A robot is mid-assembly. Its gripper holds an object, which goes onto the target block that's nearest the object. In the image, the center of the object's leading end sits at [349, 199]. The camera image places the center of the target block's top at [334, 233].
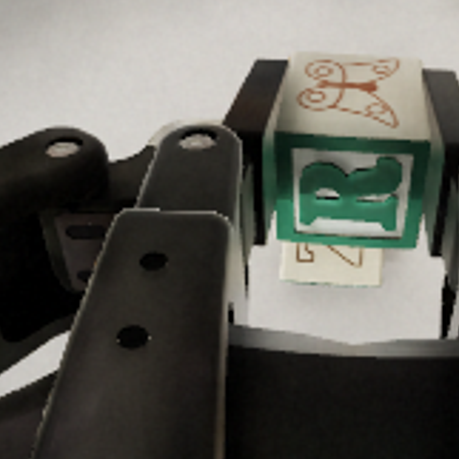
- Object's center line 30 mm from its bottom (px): [355, 89]
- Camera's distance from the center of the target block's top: 16.2 cm
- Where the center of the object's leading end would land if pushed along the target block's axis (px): [336, 219]

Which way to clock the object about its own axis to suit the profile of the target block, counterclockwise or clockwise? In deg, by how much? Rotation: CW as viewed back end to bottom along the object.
Counterclockwise, 2°

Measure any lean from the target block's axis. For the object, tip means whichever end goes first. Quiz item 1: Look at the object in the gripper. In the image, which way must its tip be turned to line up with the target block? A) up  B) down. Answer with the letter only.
A

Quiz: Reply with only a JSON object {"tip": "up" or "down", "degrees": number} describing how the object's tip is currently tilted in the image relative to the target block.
{"tip": "down", "degrees": 36}

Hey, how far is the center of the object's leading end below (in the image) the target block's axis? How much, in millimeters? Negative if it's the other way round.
-4.0

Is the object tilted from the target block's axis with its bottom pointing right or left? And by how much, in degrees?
Right, 2°

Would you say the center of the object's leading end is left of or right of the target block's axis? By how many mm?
Right, 0.4 mm
